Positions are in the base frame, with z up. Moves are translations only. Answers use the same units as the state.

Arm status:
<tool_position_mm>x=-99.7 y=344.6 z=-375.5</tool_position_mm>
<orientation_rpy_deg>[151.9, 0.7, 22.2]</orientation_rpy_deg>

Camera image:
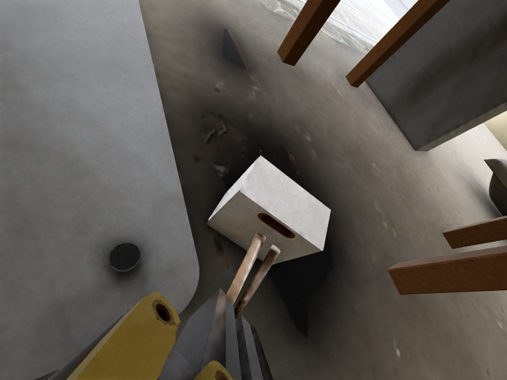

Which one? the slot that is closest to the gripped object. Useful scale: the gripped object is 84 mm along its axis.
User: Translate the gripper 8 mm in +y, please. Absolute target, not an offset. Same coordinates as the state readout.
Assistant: x=-99.7 y=352.6 z=-375.5
